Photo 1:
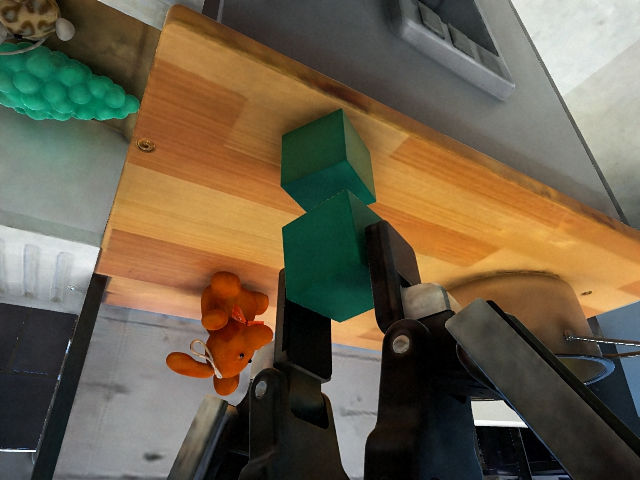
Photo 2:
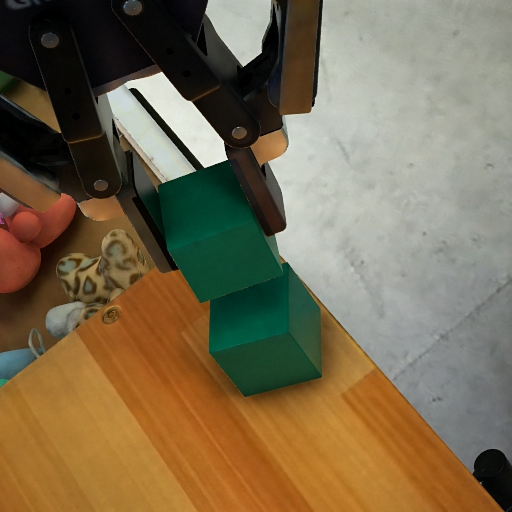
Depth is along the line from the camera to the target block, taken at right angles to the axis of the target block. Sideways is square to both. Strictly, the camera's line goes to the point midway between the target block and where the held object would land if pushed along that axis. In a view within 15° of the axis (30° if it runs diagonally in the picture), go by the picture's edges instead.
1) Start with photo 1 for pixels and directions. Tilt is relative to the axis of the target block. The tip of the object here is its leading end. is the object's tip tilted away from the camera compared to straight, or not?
yes
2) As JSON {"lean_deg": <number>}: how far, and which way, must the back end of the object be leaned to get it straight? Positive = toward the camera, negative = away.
{"lean_deg": -3}
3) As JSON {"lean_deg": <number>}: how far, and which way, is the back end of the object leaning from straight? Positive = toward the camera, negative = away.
{"lean_deg": 3}
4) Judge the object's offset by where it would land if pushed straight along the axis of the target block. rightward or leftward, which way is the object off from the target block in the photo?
rightward
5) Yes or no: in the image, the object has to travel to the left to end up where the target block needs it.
Yes
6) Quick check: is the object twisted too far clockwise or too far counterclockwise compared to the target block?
counterclockwise
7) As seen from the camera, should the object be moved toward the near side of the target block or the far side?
far
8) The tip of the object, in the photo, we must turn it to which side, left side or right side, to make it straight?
right
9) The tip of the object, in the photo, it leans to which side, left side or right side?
left
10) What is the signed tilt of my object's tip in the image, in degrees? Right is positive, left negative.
-5°
